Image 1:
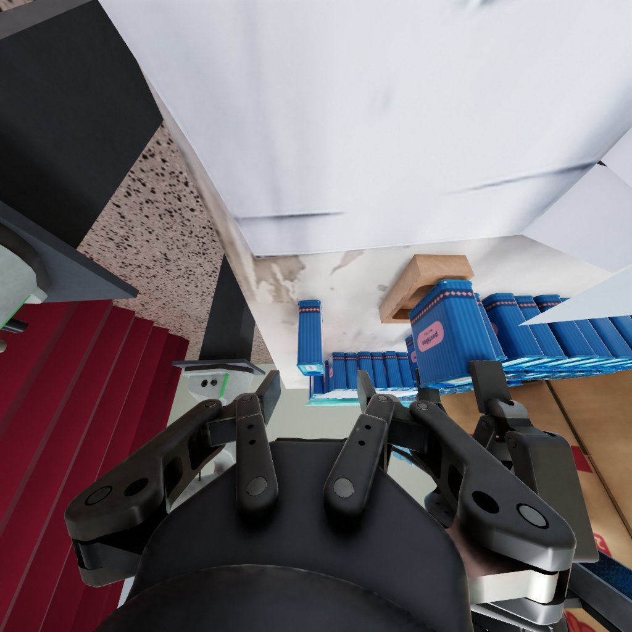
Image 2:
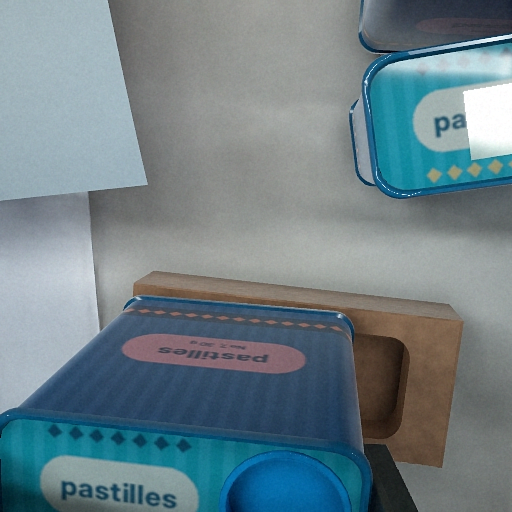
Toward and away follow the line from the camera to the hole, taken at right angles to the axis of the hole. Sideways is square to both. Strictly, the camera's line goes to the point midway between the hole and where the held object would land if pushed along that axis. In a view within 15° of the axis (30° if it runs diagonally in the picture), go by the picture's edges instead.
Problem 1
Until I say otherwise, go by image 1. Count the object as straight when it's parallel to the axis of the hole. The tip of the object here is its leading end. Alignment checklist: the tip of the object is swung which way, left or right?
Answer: right

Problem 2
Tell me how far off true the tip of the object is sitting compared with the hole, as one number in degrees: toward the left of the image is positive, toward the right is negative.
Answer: -3°

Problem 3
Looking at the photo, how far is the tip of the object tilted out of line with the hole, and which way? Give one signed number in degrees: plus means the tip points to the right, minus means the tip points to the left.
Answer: 3°

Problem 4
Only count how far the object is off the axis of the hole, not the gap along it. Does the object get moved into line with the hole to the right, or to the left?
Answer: left

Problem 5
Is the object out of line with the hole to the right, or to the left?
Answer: right

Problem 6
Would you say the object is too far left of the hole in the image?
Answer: No

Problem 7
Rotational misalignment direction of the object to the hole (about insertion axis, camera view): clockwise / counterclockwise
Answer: counterclockwise

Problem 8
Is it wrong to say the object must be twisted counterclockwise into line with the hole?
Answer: Yes

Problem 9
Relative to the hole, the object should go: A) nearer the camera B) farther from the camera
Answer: B

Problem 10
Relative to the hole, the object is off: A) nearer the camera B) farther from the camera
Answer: A

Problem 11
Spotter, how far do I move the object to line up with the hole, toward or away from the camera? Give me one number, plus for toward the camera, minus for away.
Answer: -9.5 mm
